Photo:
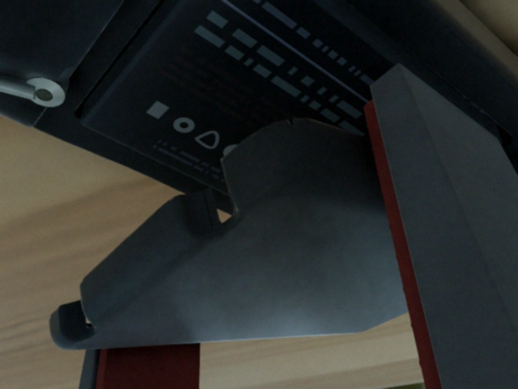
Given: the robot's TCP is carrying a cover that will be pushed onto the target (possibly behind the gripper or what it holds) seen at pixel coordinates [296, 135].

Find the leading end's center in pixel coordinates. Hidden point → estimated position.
(325, 260)
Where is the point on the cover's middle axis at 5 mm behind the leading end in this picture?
(333, 283)
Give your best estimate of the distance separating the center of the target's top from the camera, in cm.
11.6 cm
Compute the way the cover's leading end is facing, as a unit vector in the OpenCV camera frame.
[-0.26, -0.86, 0.45]
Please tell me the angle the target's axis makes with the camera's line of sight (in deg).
47.0 deg
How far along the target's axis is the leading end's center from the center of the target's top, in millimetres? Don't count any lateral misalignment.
24.2 mm
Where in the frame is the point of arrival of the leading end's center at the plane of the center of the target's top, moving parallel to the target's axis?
(317, 165)
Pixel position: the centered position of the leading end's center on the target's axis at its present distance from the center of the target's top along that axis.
(303, 233)
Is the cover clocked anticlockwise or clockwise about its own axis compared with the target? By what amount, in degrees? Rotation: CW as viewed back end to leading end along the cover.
Anticlockwise, 0.1 deg
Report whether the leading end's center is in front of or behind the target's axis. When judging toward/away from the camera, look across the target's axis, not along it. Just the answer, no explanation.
Behind
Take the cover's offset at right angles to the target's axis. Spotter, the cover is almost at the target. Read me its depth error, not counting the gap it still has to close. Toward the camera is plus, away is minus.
-10.2 mm
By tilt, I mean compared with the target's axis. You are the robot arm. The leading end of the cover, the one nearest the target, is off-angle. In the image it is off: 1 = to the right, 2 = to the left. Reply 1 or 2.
2
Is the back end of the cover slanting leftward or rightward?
It slants rightward.
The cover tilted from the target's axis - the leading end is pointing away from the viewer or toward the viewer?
Toward
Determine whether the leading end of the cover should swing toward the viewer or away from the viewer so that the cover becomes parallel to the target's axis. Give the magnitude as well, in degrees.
Away, 11.1 deg
